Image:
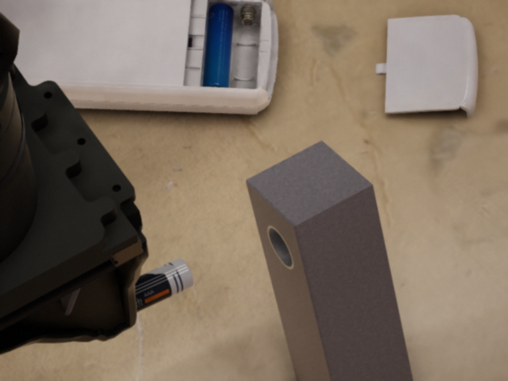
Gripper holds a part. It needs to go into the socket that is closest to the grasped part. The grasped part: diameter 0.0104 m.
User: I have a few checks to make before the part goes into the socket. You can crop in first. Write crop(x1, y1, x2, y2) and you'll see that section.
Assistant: crop(80, 131, 330, 381)
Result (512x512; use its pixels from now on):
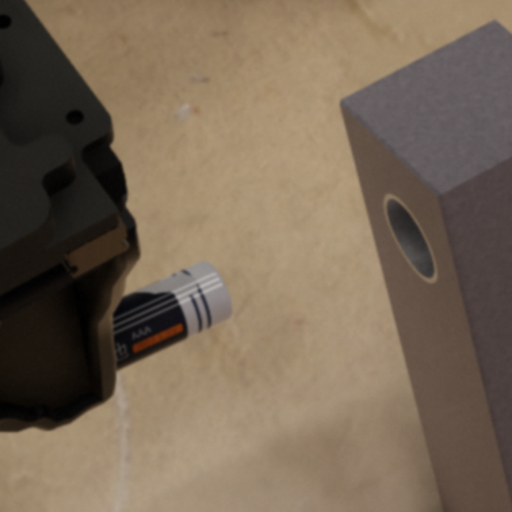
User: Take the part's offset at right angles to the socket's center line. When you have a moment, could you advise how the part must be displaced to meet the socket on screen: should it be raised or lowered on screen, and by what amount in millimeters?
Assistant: Lowered, 7.5 mm
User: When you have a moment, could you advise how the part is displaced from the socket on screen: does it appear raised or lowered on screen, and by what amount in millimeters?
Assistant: Raised, 7.5 mm
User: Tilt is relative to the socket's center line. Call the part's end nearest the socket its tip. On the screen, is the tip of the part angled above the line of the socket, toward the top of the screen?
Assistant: No
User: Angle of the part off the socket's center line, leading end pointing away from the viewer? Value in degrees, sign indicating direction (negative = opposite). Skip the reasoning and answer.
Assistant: 4
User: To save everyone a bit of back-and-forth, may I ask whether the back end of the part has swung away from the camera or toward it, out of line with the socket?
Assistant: Toward
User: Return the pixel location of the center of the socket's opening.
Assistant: [410, 238]
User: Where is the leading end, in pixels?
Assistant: [218, 288]
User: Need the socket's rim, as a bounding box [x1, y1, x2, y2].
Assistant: [386, 198, 434, 278]
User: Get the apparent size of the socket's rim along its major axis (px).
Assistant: 89
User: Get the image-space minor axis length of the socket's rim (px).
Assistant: 25
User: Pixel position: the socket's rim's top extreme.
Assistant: [389, 199]
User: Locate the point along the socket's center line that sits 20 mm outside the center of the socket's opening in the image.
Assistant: [305, 294]
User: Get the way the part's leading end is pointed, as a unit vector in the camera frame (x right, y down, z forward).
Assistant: [0.85, -0.38, 0.35]
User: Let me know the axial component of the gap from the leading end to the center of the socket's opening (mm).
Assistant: 32.4
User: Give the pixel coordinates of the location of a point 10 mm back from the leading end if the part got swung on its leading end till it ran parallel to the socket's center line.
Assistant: [165, 317]
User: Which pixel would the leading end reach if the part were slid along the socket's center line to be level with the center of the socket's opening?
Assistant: [389, 198]
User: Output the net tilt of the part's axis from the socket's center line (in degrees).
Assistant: 5
